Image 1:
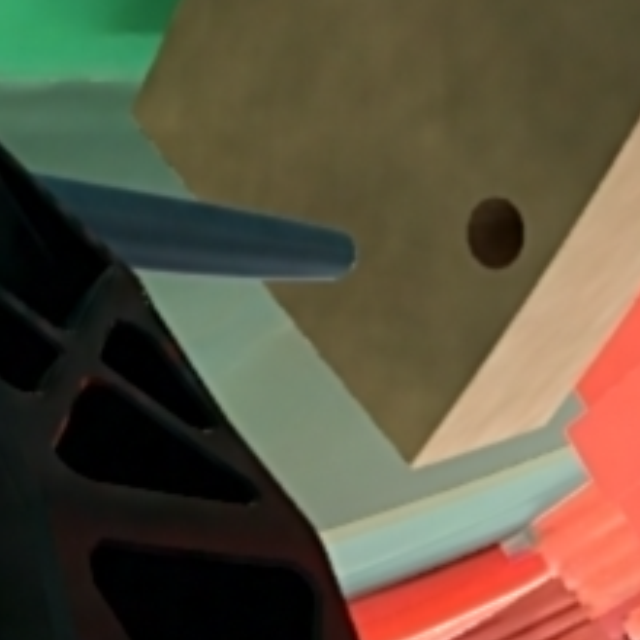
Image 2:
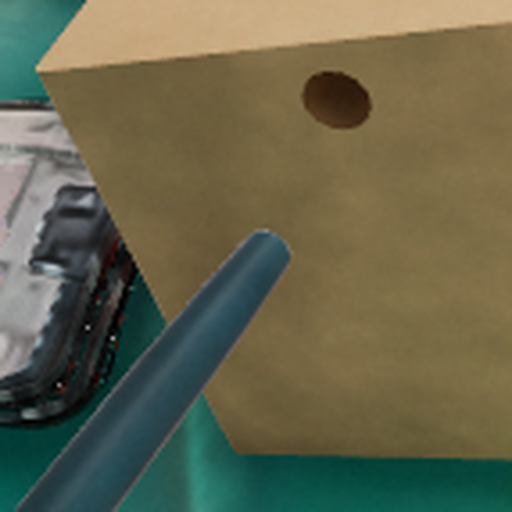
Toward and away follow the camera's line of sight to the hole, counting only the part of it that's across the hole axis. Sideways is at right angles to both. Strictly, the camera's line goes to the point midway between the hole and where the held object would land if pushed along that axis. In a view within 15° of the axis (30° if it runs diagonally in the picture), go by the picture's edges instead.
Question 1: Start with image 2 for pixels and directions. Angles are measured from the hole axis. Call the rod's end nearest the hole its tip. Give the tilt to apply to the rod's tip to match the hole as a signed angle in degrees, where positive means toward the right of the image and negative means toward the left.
-11°
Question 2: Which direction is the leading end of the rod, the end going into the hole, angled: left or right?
right
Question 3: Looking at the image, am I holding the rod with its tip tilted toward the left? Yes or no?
No
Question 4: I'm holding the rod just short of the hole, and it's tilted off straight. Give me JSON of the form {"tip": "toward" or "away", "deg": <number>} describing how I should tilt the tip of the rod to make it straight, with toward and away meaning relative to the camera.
{"tip": "away", "deg": 6}
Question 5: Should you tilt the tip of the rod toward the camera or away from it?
away
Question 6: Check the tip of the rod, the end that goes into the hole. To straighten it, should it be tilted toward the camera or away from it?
Away from it
